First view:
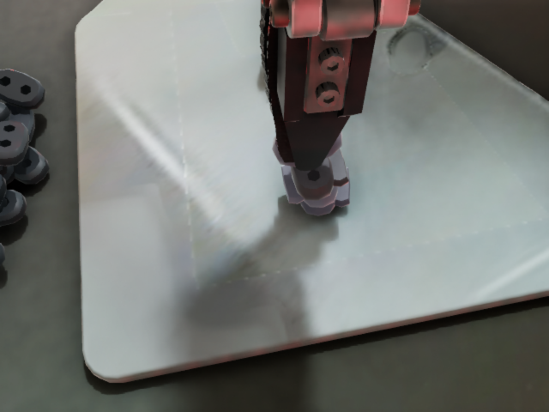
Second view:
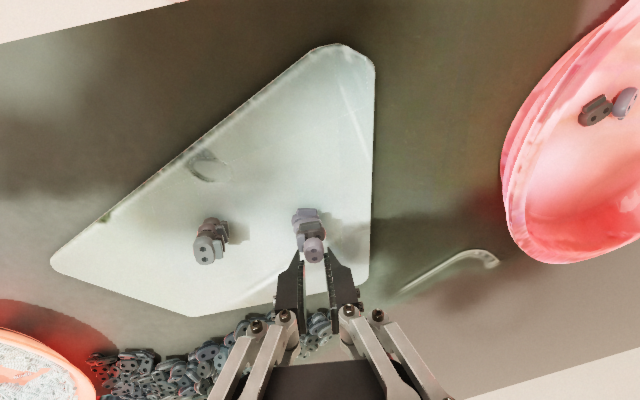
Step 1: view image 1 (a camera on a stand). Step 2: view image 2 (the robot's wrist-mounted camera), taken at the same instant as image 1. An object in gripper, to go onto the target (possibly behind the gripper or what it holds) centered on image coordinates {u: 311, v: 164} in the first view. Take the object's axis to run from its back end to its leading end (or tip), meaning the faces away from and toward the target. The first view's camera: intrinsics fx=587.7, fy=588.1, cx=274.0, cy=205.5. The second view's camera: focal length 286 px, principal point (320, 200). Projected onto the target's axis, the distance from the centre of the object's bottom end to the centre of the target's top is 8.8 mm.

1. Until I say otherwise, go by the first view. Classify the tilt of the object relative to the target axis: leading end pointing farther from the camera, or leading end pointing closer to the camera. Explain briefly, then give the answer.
Leading end at (309, 149)
10 mm back along its center line: (302, 129)
If it were straight, that would be at (308, 130)
The difference has a component of 2.3 px farther from the camera
At about 2.67 px/mm, that's 2.3 / 2.67 = 0.9 mm
Its back end leans asin(0.9 / 10) = 5° that way, so its leading end points closer to the camera
So: closer

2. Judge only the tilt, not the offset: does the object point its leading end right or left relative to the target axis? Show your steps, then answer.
Leading end at (309, 149)
10 mm back along its center line: (302, 129)
If it were straight, that would be at (308, 130)
The difference has a component of 5.3 px left
At about 3.27 px/mm, that's 5.3 / 3.27 = 1.6 mm
Its back end leans asin(1.6 / 10) = 9° that way, so its leading end points right
So: right

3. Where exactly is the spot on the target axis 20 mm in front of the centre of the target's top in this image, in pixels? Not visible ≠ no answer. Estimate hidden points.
(308, 128)

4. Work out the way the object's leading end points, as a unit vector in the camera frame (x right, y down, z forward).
[0.26, 0.53, 0.81]

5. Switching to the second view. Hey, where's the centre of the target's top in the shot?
(311, 238)

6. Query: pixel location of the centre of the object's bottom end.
(313, 246)

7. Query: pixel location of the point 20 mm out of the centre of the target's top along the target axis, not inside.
(316, 257)

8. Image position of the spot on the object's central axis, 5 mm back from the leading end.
(313, 252)

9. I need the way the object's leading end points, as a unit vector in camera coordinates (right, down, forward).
[-0.08, -0.66, 0.74]

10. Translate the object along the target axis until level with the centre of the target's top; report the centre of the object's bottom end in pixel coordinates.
(311, 238)

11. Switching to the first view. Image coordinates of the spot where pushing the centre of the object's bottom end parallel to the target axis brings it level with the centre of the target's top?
(311, 164)

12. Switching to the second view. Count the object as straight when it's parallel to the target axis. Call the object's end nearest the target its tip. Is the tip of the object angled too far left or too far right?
Too far right

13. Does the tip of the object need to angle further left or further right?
Further left
